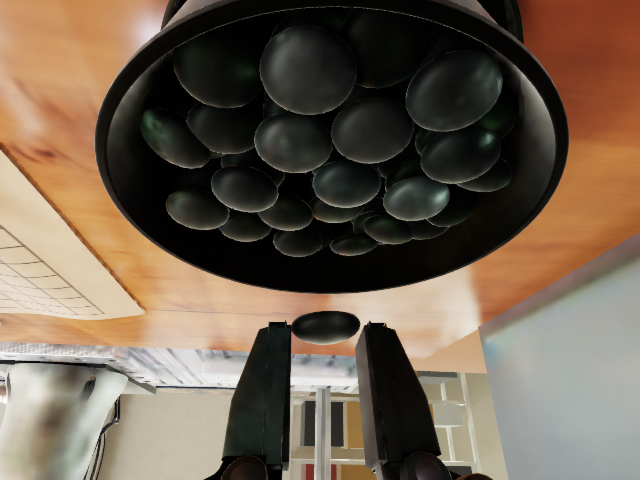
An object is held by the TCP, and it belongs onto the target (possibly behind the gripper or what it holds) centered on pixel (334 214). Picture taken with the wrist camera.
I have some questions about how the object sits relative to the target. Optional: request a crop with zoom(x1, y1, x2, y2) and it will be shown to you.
zoom(200, 120, 450, 370)
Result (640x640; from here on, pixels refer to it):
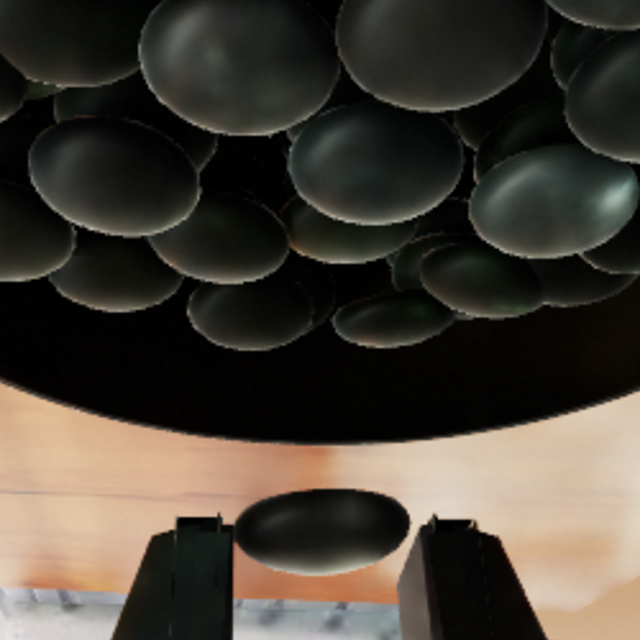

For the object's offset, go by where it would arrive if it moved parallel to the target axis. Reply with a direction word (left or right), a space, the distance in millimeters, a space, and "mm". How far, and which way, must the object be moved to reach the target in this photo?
right 3.1 mm

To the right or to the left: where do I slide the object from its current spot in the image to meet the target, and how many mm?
To the right, 3.1 mm

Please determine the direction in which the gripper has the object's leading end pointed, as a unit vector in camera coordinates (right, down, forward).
[-0.05, -0.87, 0.50]

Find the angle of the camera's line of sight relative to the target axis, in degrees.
56

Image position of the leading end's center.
(321, 513)

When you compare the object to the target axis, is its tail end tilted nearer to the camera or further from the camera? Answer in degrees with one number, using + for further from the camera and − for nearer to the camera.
0

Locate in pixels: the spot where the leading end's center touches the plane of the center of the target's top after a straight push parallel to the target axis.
(323, 233)

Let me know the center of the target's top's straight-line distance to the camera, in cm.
13.6 cm

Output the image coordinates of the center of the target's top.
(345, 242)

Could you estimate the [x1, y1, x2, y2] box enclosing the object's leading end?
[233, 483, 408, 538]

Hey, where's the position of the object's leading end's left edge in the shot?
(233, 518)

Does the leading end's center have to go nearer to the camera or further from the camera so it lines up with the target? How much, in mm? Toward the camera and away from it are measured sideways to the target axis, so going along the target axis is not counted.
2.1 mm further

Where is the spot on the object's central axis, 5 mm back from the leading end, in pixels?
(323, 554)
